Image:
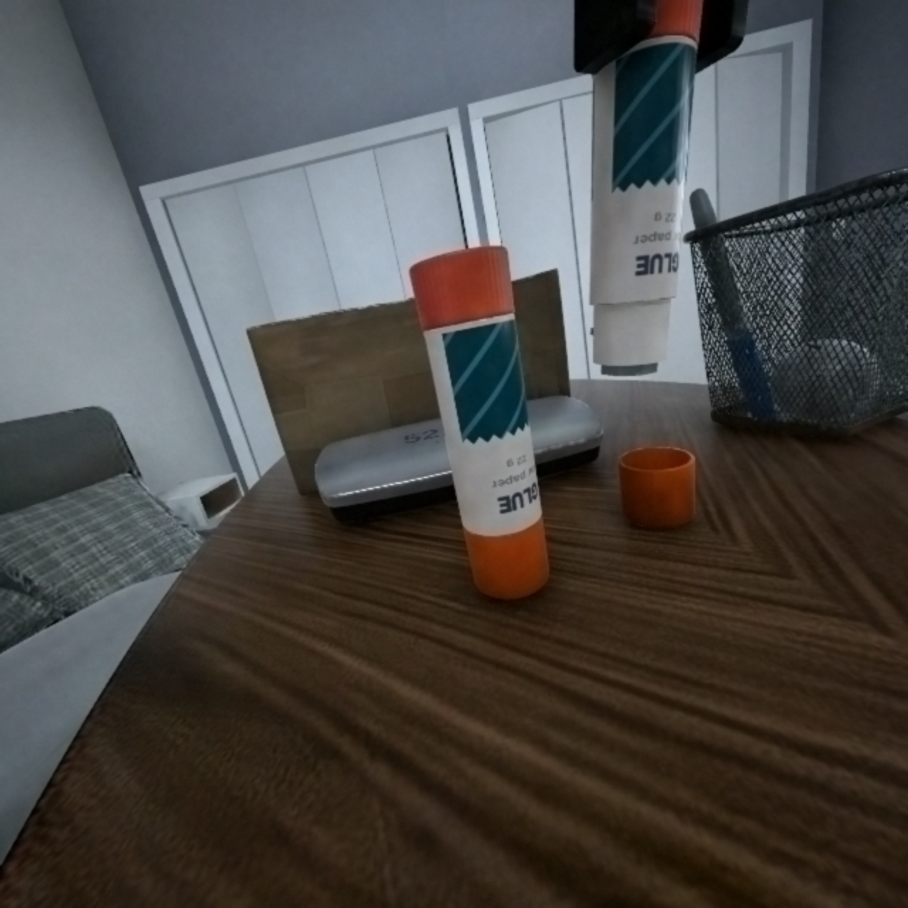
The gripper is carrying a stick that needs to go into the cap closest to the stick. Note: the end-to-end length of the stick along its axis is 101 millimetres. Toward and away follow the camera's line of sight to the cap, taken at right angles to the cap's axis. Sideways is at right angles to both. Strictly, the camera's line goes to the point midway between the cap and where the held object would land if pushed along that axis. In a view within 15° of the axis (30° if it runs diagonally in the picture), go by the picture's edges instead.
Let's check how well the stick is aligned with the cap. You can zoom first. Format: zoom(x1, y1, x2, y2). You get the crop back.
zoom(390, 80, 890, 580)
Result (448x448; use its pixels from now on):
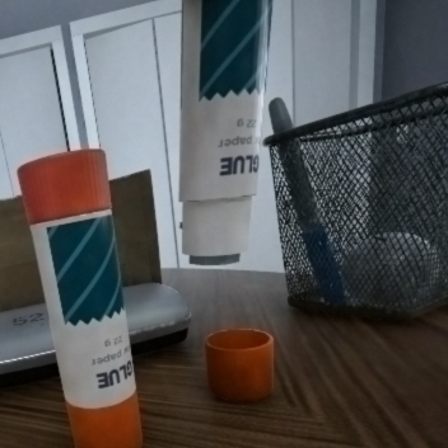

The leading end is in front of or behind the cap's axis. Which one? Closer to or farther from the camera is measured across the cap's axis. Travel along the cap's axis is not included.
in front

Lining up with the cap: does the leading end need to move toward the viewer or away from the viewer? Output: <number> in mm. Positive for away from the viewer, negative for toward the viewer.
7.3

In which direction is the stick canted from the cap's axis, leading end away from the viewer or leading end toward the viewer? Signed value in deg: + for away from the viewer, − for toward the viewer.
1

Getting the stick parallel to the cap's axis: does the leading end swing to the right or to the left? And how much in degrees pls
6 deg right

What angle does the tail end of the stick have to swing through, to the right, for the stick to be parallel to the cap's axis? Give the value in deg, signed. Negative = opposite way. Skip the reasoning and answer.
-6
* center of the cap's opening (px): (237, 338)
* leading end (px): (213, 261)
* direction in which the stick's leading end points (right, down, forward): [0.10, 0.94, 0.34]
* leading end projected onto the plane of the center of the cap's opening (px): (218, 345)
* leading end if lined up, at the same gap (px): (233, 255)
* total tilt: 6 deg
